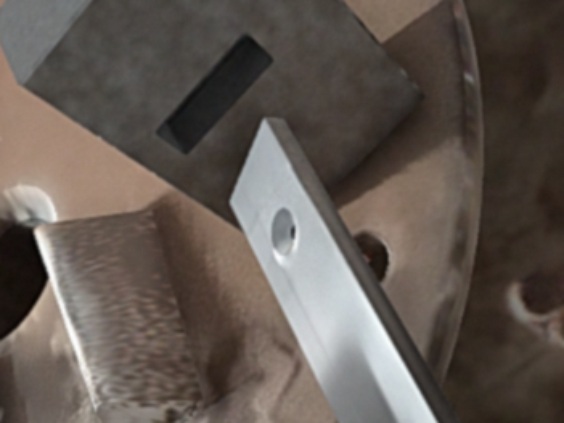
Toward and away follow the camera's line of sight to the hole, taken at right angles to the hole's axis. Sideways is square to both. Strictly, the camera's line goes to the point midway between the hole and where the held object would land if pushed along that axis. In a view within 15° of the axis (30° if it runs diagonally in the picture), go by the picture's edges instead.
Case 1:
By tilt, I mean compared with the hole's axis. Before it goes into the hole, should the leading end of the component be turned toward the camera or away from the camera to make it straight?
away
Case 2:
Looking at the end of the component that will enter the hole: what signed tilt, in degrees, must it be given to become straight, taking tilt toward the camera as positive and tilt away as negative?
-3.0°
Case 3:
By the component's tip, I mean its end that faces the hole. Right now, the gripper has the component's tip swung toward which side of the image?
Right
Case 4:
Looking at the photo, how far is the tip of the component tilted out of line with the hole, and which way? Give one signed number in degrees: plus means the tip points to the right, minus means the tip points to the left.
4.1°
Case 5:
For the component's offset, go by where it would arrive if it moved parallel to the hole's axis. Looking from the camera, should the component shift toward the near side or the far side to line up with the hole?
Near side
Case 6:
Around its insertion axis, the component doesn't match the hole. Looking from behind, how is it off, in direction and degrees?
Counter-clockwise by 29.6°
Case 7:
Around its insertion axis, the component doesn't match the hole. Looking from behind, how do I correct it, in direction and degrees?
Clockwise by 29.6°
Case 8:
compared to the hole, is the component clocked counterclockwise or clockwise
counterclockwise
